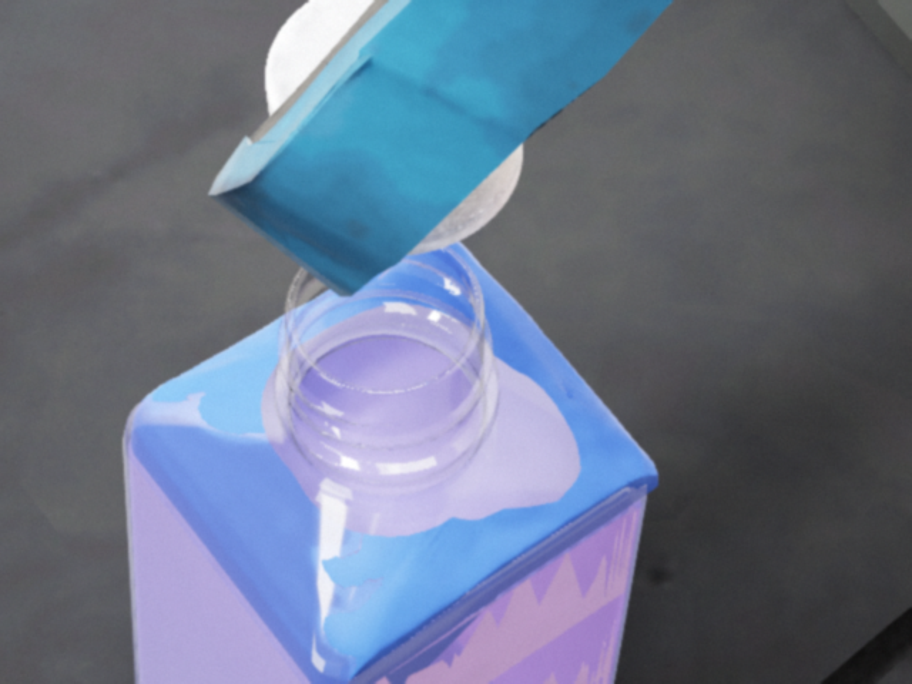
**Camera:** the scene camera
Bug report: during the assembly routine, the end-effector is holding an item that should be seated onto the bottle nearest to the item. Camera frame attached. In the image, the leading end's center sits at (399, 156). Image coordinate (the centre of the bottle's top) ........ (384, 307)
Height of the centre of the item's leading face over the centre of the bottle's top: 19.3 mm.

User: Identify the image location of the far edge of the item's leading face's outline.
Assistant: (404, 60)
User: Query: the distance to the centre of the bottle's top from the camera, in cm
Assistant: 58.1 cm
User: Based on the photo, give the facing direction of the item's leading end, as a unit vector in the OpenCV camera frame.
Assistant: [0.07, 0.57, 0.82]
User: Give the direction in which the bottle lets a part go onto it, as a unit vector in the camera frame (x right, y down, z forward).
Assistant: [-0.05, 0.56, 0.83]
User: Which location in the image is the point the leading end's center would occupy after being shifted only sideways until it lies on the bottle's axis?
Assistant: (388, 240)
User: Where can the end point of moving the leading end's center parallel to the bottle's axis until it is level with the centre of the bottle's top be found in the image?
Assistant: (394, 225)
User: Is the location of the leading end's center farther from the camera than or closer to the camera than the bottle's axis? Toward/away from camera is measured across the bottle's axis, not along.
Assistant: farther
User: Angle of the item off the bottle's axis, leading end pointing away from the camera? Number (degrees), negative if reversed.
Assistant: -1
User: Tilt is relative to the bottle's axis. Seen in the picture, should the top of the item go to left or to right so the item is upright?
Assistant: right
